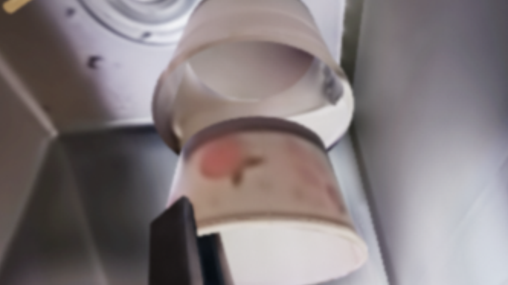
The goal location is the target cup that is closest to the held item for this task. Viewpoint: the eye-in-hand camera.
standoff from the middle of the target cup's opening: 27.8 mm
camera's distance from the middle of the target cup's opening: 24.4 cm
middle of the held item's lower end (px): [252, 162]
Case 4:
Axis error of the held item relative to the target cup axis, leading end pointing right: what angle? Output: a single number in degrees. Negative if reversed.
-1.4
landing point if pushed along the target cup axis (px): [252, 129]
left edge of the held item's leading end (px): [180, 165]
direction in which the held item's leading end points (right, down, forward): [-0.02, -0.85, 0.53]
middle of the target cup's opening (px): [251, 121]
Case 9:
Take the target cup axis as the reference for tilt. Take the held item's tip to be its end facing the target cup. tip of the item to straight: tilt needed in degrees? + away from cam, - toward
+4.8°
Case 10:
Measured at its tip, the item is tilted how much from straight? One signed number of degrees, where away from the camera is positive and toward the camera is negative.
-4.8°
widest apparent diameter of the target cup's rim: 191 px
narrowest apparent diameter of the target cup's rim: 134 px
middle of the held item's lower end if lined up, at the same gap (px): [252, 154]
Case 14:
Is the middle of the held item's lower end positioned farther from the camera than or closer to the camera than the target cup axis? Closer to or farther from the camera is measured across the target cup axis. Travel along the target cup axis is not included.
farther
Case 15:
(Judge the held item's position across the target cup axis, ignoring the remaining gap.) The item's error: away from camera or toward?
Away from the camera.
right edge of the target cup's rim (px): [346, 119]
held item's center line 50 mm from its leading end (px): [256, 238]
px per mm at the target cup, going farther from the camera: 1.0
